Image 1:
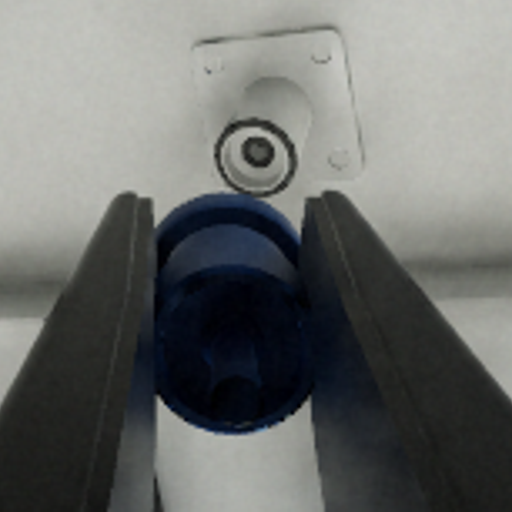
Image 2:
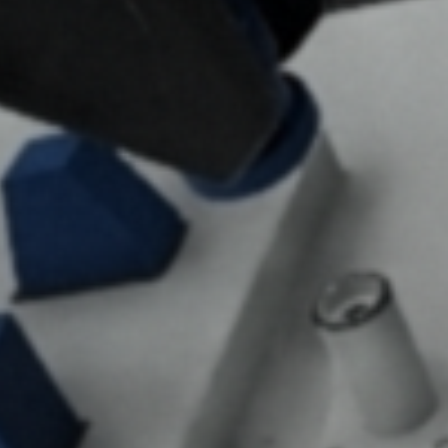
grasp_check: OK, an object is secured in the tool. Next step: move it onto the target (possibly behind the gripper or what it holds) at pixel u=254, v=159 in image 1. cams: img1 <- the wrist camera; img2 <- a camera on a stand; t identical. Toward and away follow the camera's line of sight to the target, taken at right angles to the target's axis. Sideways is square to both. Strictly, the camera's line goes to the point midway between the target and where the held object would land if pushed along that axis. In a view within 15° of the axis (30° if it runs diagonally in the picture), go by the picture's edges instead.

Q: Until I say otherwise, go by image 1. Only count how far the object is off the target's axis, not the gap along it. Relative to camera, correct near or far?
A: Near

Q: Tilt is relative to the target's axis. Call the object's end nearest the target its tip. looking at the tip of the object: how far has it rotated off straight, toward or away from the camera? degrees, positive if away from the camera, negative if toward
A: +7°

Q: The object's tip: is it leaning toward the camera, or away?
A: away

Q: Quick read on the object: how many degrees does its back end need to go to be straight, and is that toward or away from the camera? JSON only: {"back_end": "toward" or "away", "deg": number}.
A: {"back_end": "away", "deg": 7}

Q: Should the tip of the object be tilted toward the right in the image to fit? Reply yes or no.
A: yes

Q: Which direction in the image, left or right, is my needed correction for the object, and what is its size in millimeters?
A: Left, 1 mm

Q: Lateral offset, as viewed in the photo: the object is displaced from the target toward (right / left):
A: Right

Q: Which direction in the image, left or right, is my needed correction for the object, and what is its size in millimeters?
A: Left, 1 mm
